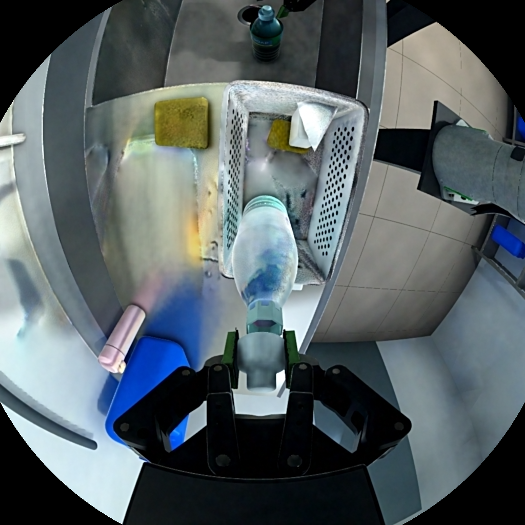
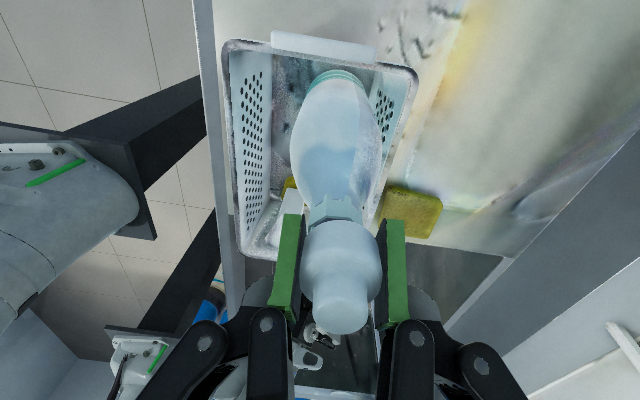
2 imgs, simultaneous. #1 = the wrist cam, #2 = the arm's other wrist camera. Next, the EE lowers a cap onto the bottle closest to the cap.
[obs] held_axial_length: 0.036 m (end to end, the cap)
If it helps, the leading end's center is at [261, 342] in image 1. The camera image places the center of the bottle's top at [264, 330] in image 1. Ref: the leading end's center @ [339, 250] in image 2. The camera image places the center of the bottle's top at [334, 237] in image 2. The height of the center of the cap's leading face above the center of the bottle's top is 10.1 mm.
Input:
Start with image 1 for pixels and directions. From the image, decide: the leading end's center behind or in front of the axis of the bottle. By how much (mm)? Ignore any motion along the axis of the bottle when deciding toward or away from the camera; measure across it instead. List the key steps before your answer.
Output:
Image 1: leading end at [261, 342], bottle at [264, 330]
Image 2: leading end at [339, 250], bottle at [334, 237]
Let g be the gap along the axis, d the offset away from image 1's camera, and s the offset to the right in image 1
s ≈ -2.1 mm
In image 1 it looks 9.2 mm out along the axis: 0.78 g + 0.62 d + 0.01 s = 9.2
In image 2 it looks 5.7 mm out along the axis: 0.7 g - 0.71 d - 0.06 s = 5.7
Solving: g = 10.1 mm, d = 2.1 mm
Final answer: behind, 2.1 mm

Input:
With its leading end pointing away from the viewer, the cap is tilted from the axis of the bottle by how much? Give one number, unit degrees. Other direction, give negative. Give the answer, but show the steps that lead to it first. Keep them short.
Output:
If it were straight, the cap would be seen about 55° from end-on
It's seen about 63° from end-on
Its tail end leans 63 - 55 = 8° away from the viewer, so its leading end points toward the viewer
Final answer: -8

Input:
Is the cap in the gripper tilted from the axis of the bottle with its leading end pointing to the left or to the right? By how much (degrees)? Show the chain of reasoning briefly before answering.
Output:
Leading end at [261, 342]
30 mm back along its center line: [261, 381]
If it were straight, that would be at [260, 379]
The difference has a component of 0.9 px to the right
At about 1.56 px/mm, that's 0.9 / 1.56 = 0.6 mm
Its tail end leans asin(0.6 / 30) = 1° that way, so its leading end points to the left
Final answer: left, 1°

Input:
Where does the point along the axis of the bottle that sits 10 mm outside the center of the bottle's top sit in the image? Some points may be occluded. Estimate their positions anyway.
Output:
[264, 341]

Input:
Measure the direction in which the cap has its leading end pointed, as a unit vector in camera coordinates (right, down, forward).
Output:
[-0.01, -0.66, 0.75]

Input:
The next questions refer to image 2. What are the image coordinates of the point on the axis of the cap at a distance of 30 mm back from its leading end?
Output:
[340, 303]

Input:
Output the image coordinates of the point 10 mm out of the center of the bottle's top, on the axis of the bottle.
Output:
[334, 252]

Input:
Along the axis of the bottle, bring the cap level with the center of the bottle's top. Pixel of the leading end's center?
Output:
[339, 234]

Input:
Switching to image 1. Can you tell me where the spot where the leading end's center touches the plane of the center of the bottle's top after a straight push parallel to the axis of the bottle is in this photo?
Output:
[261, 332]
